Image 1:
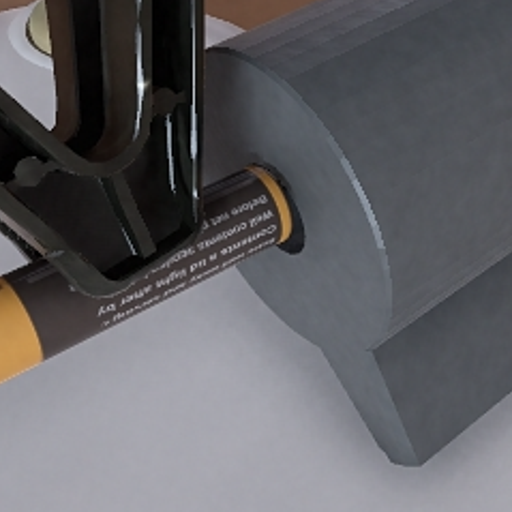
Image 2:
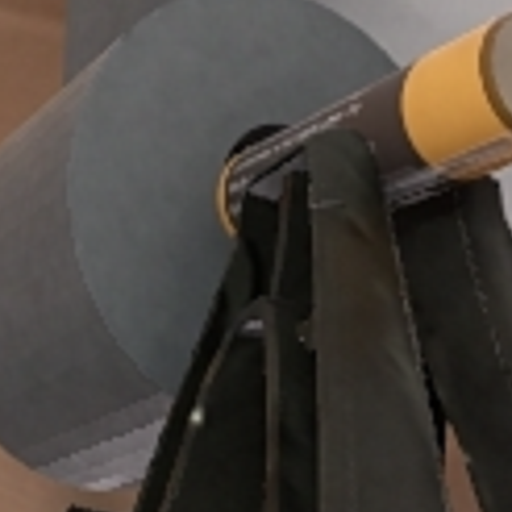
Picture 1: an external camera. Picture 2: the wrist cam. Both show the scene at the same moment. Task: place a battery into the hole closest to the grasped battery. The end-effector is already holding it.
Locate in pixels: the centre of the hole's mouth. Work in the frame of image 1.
(273, 209)
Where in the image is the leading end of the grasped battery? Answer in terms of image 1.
(271, 201)
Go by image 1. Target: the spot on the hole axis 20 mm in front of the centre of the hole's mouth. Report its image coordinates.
(135, 286)
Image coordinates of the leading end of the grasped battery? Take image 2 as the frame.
(261, 202)
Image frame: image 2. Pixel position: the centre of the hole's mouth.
(282, 188)
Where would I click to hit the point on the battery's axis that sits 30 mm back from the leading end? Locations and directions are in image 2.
(436, 122)
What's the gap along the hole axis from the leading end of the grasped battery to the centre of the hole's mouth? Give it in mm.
1 mm
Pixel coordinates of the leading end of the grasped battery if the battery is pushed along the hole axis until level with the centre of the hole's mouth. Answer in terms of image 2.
(255, 205)
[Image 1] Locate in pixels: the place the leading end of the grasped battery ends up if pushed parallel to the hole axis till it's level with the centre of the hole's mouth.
(279, 197)
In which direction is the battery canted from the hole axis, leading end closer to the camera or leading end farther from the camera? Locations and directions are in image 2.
Farther
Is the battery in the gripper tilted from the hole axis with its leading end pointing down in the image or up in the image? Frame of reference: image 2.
Up
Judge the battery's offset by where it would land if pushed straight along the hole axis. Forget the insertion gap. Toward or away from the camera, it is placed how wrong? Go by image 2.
Too much toward the camera
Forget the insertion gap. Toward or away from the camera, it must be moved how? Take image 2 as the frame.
Away from the camera
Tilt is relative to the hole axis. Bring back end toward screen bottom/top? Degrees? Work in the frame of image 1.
Toward screen bottom, 3°
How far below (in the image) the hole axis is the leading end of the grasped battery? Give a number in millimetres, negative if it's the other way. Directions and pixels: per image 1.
-1
